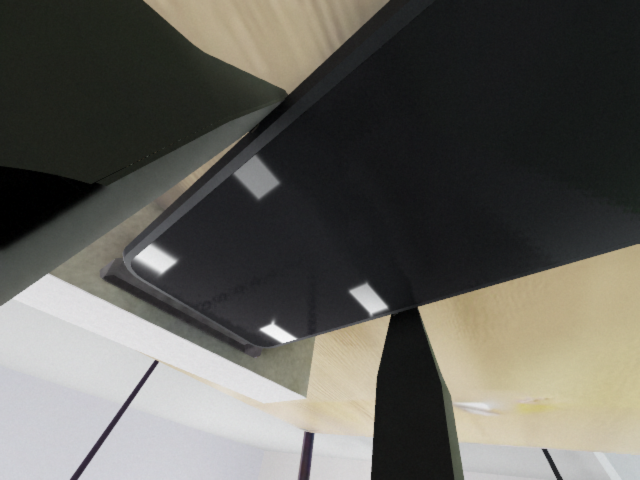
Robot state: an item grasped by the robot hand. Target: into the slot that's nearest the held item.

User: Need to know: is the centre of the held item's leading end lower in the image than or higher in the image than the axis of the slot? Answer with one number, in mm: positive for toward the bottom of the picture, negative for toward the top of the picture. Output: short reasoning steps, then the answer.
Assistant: Leading end at [205, 308], slot at [197, 313]
Gap along the axis ≈ 5.4 mm
Pushed straight in, it lands at [200, 311]
Its miss has a component of 3.5 px toward the top of the picture
Scale that way ≈ 2.12 px/mm
Offset = 3.5 / 2.12 = 1.7 mm
So: -1.7
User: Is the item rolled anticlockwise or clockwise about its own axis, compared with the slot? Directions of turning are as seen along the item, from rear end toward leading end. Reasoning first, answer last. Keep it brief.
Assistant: Across its leading end, its midline runs from [135, 264] to [256, 339]
Matched to the slot, that would run from [137, 262] to [256, 340]
So it's rolled about 2° anticlockwise
So: anticlockwise
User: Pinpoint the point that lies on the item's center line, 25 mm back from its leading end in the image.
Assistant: [239, 291]
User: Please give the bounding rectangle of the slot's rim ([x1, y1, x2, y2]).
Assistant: [93, 254, 265, 360]
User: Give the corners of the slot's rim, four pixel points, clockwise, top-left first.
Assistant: [93, 274], [120, 254], [265, 339], [258, 360]
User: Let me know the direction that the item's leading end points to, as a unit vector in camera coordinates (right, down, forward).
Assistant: [-0.82, 0.42, 0.40]
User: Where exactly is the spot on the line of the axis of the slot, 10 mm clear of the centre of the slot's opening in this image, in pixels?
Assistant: [207, 307]
